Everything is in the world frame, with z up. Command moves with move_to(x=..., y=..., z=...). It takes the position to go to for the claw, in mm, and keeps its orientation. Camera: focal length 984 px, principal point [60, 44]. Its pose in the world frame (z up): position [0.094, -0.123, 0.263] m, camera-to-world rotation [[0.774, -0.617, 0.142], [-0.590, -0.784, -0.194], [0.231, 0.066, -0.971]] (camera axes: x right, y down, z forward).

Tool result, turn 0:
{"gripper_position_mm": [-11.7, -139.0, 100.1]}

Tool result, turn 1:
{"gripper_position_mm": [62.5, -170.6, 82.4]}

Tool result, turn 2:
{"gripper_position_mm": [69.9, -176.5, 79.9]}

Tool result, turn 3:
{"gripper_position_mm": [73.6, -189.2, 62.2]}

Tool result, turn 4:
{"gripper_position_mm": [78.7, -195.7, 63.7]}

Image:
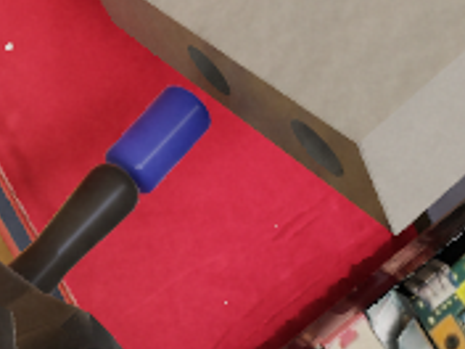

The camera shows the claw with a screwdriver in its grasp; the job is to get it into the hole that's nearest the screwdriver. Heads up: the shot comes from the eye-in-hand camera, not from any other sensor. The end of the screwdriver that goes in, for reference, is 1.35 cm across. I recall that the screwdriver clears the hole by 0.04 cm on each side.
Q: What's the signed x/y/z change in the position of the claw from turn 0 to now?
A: [90.4, -56.7, -36.4]
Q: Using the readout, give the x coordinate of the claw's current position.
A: 78.7 mm
